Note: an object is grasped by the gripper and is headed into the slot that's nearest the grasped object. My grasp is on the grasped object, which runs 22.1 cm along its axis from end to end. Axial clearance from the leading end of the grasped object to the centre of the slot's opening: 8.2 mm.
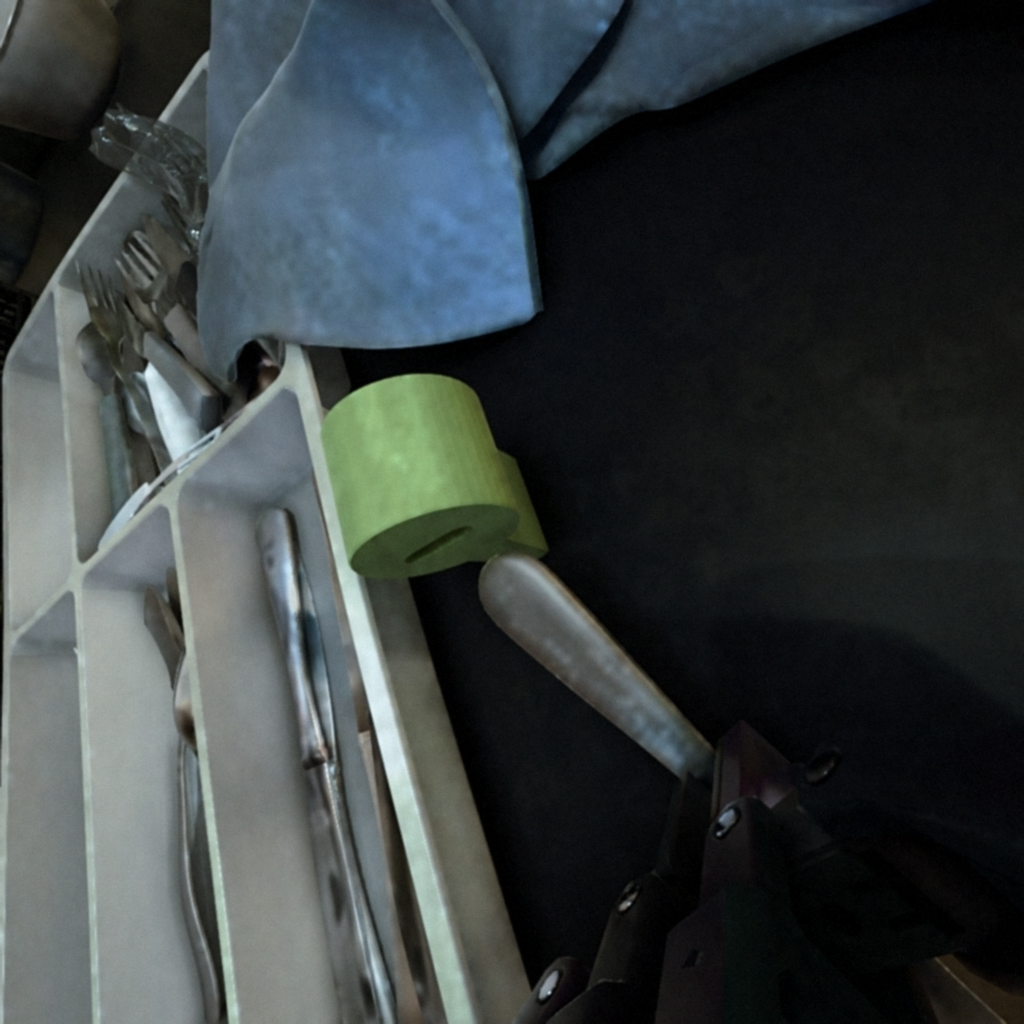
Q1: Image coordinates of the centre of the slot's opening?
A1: (438, 545)

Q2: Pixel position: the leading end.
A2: (486, 563)

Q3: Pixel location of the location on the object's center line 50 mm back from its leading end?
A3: (634, 704)

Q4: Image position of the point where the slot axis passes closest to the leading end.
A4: (446, 573)

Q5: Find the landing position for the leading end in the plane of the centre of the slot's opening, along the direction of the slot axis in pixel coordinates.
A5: (477, 534)

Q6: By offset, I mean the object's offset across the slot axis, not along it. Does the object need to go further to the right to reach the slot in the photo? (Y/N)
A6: N

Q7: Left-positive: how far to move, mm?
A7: 10.9 mm

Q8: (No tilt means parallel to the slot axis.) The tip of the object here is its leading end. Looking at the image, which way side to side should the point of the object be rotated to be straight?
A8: Right

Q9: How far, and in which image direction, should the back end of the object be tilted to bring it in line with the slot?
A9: 27° to the left

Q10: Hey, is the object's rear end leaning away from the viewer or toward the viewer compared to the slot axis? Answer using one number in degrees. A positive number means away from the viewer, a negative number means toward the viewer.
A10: 0

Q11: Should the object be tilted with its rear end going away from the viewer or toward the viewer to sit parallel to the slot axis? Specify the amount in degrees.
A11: 0 deg

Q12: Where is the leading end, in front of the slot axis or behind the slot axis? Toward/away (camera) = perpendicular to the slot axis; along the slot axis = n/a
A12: Behind

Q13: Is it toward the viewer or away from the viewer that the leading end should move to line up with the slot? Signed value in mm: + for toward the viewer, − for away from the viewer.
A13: 1.6
